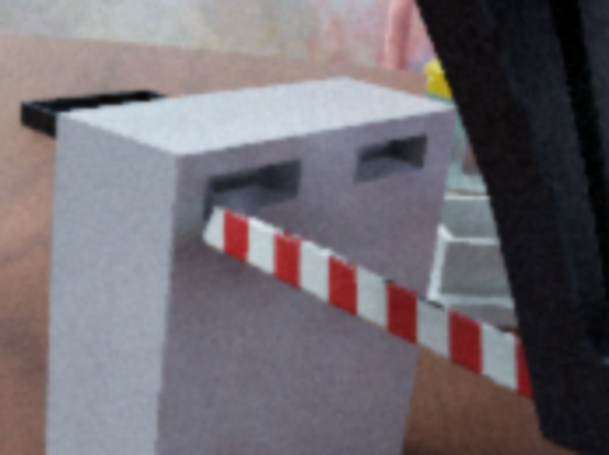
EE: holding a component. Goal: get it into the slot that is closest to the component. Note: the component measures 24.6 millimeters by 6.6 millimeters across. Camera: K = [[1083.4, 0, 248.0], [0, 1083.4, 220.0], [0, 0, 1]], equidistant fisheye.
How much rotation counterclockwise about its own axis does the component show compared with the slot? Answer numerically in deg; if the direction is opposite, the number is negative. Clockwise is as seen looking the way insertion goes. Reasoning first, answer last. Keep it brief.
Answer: Across its leading end, its midline runs from [215, 243] to [230, 208]
Matched to the slot, that would run from [220, 243] to [224, 208]
So it's rolled about 24° clockwise
So: -24
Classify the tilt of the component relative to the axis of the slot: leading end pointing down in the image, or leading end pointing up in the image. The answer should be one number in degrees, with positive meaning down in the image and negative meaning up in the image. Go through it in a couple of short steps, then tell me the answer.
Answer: Leading end at [222, 225]
50 mm back along its center line: [457, 334]
If it were straight, that would be at [464, 319]
The difference has a component of 15.5 px down in the image
At about 6.69 px/mm, that's 15.5 / 6.69 = 2.3 mm
Its back end leans asin(2.3 / 50) = 3° that way, so its leading end points up in the image
So: -3
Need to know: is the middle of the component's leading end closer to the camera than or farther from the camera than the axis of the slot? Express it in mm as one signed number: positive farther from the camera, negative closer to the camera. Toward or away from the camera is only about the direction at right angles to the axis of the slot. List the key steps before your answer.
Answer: Leading end at [222, 225], slot at [254, 188]
Gap along the axis ≈ 0.9 mm
Pushed straight in, it lands at [219, 224]
Its miss has a component of 20.9 px closer to the camera
Scale that way ≈ 3.54 px/mm
Offset = 20.9 / 3.54 = 5.9 mm
So: -5.9
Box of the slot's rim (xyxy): [202, 158, 302, 221]
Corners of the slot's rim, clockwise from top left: [206, 177], [302, 158], [298, 198], [202, 221]
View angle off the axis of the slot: 51°
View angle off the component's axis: 50°
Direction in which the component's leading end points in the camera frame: [-0.71, -0.32, 0.62]
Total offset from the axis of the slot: 10.1 mm
